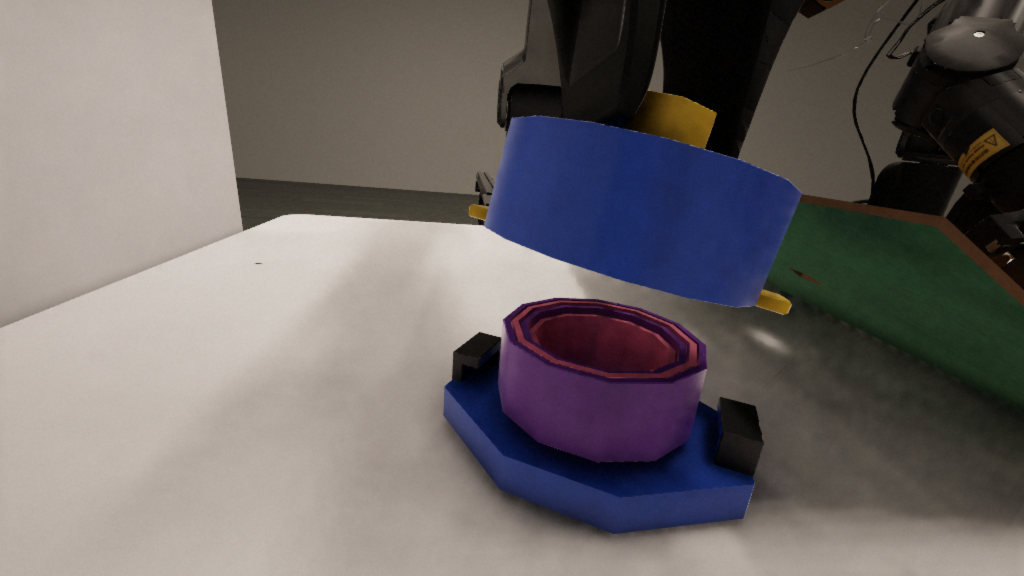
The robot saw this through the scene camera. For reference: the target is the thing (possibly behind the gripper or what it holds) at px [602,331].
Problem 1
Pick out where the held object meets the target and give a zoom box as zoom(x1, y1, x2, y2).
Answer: zoom(410, 80, 900, 570)
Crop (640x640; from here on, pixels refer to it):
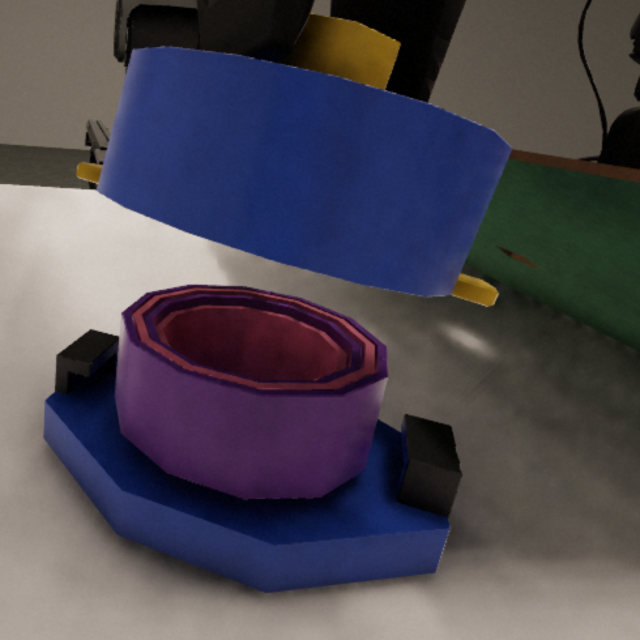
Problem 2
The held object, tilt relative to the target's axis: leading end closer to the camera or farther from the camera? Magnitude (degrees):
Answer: 7 degrees closer
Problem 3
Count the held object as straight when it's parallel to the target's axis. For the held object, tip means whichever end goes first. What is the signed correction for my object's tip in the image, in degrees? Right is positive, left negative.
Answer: 9°
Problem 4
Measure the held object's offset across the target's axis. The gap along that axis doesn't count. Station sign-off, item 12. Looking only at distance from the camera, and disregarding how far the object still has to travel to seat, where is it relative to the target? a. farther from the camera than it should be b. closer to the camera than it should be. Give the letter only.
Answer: b
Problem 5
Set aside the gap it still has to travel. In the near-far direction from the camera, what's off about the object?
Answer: It's too near the camera.
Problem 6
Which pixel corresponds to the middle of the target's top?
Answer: [251, 328]
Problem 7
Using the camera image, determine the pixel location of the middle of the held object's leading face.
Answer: [263, 233]
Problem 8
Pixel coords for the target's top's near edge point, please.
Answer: [241, 391]
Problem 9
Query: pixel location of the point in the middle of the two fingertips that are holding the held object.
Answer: [320, 91]
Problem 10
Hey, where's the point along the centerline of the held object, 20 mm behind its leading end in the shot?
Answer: [294, 137]
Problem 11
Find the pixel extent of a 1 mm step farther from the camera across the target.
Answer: 1.6
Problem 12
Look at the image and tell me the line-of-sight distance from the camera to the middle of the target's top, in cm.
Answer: 13.9 cm
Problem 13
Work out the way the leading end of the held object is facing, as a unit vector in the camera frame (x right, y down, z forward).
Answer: [-0.26, 0.94, 0.22]
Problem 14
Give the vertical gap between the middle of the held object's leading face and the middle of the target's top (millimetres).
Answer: 26.2
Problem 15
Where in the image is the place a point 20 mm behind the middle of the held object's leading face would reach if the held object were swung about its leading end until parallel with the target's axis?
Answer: [278, 134]
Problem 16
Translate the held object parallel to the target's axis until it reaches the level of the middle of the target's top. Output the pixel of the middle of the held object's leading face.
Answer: [244, 347]
